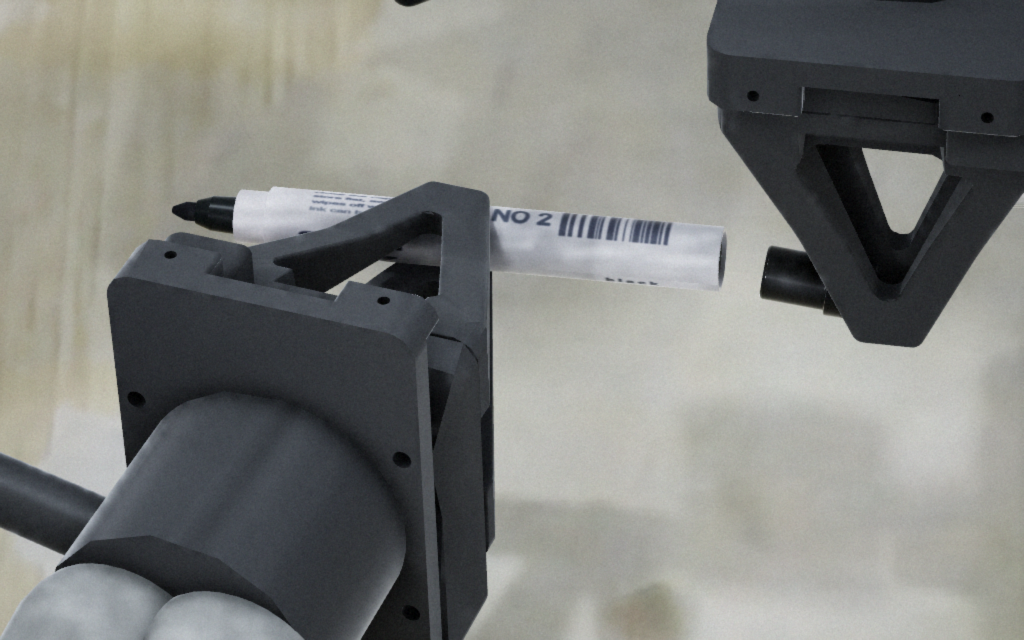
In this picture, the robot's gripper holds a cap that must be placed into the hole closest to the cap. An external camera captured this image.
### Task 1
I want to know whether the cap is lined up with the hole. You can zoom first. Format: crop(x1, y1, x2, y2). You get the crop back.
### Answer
crop(680, 200, 840, 360)
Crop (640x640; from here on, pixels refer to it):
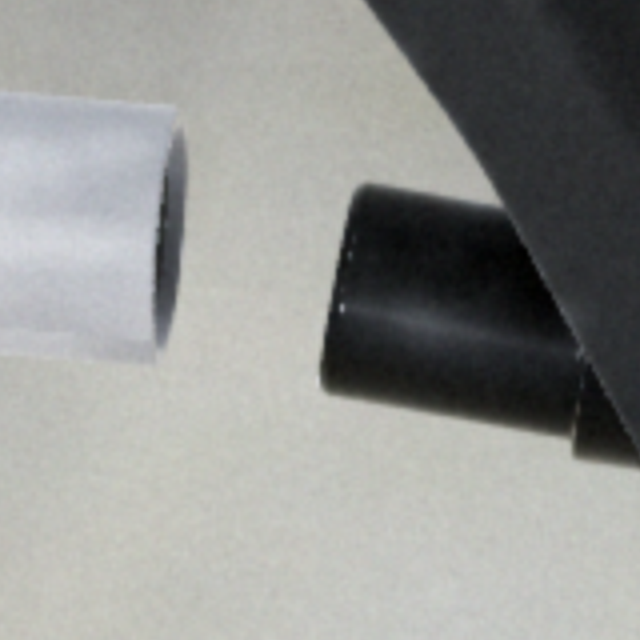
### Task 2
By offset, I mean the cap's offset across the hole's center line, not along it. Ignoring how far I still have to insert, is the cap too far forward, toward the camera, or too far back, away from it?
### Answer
It's too far back.
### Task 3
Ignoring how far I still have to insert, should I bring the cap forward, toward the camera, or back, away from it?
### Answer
I should bring it forward.
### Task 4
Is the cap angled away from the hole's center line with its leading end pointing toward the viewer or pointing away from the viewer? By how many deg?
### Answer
Toward, 4°
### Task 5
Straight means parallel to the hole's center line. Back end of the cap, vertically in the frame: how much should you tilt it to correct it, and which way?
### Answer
5°, up
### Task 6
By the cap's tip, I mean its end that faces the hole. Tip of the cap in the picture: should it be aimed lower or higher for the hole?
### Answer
lower
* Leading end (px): (335, 286)
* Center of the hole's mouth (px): (170, 237)
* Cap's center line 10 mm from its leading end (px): (519, 319)
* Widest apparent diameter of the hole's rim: 224 px
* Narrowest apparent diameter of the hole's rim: 26 px
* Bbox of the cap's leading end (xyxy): [315, 178, 356, 393]
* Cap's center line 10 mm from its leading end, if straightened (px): (520, 303)
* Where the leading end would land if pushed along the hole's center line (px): (175, 271)
